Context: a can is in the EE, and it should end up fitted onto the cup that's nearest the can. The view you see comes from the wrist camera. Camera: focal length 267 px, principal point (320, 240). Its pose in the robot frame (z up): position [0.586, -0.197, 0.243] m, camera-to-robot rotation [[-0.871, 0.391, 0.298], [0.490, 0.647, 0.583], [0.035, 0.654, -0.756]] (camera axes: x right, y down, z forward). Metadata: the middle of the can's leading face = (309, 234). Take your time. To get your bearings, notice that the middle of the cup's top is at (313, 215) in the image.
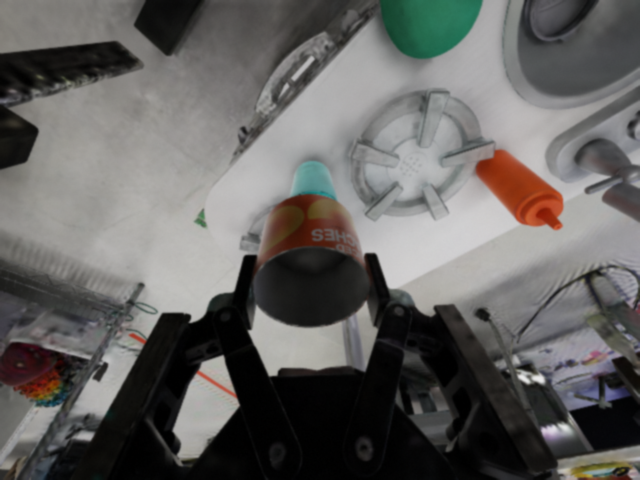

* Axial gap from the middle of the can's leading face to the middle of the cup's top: 41 mm
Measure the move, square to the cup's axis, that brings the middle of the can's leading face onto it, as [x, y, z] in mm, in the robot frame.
[3.4, 12.9, 0.0]
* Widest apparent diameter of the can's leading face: 91 px
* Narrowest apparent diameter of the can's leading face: 74 px
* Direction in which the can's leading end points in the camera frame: [-0.05, -0.60, 0.80]
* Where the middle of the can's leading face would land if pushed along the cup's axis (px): (309, 202)
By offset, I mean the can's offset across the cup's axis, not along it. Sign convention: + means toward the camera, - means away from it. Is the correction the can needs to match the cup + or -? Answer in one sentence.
The correction is -.
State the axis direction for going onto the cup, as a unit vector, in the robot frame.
[0.00, 0.00, -1.00]
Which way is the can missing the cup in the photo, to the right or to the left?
It's missing it to the left.
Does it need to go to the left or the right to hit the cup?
right
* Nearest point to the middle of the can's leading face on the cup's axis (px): (314, 247)
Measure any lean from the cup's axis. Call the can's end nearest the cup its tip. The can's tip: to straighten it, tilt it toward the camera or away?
Toward, by 4°.
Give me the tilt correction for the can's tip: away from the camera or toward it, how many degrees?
Toward the camera, 4°
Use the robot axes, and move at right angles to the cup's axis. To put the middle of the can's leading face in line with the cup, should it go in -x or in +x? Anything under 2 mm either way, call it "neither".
+x
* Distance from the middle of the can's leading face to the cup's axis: 13 mm
